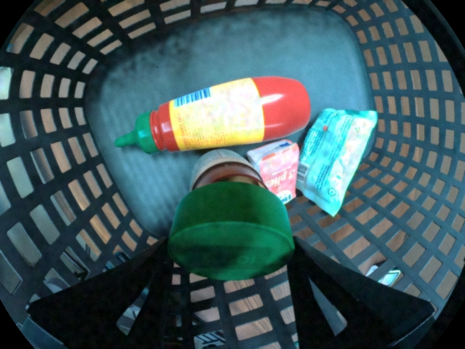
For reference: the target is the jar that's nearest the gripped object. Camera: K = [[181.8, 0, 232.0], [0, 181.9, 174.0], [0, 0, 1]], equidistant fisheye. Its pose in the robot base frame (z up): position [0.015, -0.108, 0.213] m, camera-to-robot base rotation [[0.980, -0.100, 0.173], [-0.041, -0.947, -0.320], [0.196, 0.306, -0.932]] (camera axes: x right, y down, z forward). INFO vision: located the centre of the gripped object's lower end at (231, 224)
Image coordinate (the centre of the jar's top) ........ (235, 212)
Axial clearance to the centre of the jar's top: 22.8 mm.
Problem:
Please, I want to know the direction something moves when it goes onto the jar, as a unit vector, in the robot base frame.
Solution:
[0.00, 0.00, -1.00]
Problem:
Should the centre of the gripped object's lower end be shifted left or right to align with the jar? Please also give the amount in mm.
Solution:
right, 5.4 mm
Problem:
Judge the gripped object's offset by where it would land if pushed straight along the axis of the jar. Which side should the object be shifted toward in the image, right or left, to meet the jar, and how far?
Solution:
Right, 5.4 mm
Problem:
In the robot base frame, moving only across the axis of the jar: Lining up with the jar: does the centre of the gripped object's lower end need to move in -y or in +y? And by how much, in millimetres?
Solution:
-y, 5.5 mm
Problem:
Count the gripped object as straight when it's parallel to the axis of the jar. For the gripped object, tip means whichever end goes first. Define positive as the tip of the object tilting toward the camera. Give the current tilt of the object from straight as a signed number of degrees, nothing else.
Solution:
15
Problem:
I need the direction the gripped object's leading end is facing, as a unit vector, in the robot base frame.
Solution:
[0.21, 0.32, -0.93]
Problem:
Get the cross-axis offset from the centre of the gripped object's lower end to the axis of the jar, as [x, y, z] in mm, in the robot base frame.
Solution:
[7.1, -5.5, 0.0]
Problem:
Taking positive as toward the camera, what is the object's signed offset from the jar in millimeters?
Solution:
+7.2 mm
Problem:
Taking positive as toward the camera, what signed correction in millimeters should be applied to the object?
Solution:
-7.2 mm
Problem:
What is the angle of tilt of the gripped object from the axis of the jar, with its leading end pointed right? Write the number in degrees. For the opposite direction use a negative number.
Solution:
16
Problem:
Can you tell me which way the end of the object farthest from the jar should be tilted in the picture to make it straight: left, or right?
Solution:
Right
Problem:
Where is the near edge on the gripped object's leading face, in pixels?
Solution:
(208, 183)
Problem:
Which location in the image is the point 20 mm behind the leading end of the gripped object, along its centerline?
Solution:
(230, 253)
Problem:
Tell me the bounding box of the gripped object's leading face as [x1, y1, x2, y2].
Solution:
[175, 181, 287, 251]
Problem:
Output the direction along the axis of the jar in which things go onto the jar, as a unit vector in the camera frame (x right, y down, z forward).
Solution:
[-0.20, -0.31, 0.93]
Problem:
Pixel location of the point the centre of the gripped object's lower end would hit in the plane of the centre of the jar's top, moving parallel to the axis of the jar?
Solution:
(225, 206)
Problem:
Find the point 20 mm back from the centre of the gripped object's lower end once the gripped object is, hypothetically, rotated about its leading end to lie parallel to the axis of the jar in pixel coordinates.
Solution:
(238, 245)
